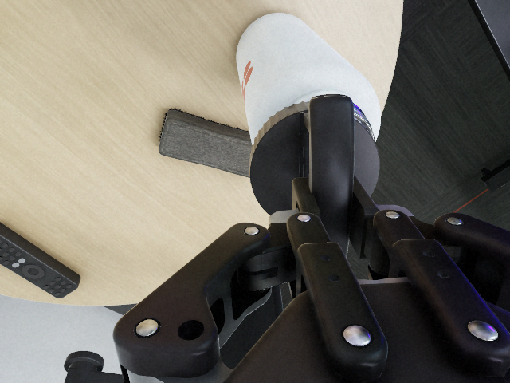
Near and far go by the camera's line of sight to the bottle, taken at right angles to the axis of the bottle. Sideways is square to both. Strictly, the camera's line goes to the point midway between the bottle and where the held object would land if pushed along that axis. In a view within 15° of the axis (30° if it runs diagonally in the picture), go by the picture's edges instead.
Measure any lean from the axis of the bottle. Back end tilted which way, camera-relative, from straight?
Toward the camera.
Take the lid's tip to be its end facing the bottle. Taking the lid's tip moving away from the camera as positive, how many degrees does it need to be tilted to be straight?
-10°
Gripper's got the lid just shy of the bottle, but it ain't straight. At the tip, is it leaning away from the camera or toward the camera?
Away
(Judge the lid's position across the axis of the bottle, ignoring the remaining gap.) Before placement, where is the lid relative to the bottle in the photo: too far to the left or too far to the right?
It's too far to the left.
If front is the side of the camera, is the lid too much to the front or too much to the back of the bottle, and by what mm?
Too much to the front, 10.5 mm.
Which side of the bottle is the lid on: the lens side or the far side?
the lens side
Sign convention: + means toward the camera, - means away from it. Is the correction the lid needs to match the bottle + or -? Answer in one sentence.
The correction is -.
